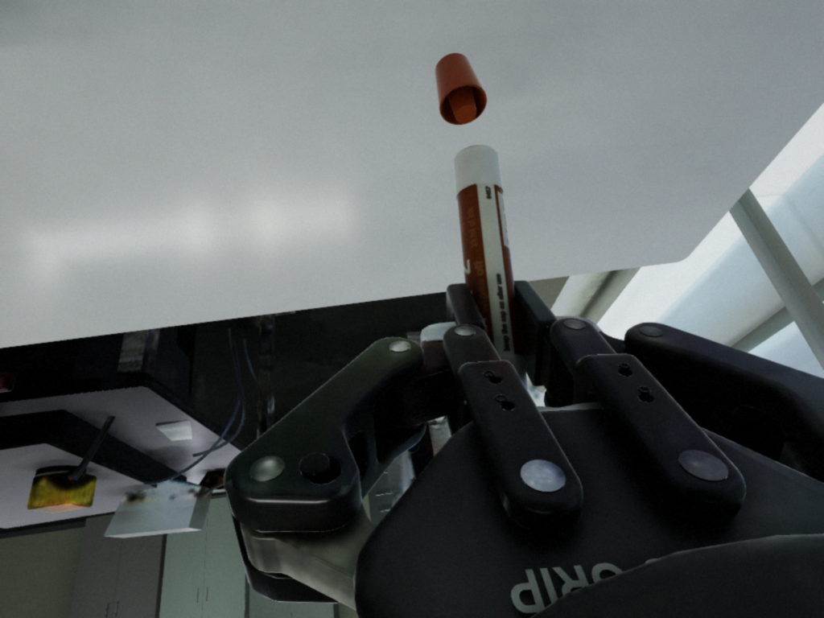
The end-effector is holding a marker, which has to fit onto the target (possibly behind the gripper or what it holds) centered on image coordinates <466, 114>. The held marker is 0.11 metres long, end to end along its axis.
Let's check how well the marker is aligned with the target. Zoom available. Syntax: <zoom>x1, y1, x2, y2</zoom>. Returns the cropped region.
<zoom>390, 70, 560, 240</zoom>
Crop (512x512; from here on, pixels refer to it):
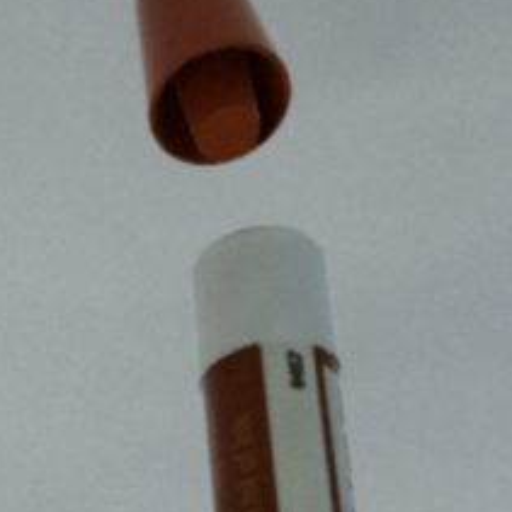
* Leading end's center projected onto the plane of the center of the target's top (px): (232, 183)
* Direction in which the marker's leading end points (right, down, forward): [-0.05, -0.94, 0.33]
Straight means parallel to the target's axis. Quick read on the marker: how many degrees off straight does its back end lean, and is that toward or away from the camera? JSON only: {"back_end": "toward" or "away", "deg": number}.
{"back_end": "away", "deg": 8}
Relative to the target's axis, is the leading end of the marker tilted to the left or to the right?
Right
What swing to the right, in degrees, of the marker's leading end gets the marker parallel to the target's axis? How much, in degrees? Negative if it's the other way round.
-9
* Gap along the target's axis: 15.8 mm
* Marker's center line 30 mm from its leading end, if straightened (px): (310, 446)
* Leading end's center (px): (257, 267)
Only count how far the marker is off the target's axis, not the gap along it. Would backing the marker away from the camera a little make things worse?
Yes
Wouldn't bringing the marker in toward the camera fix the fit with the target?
Yes
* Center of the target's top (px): (228, 135)
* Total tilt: 11°
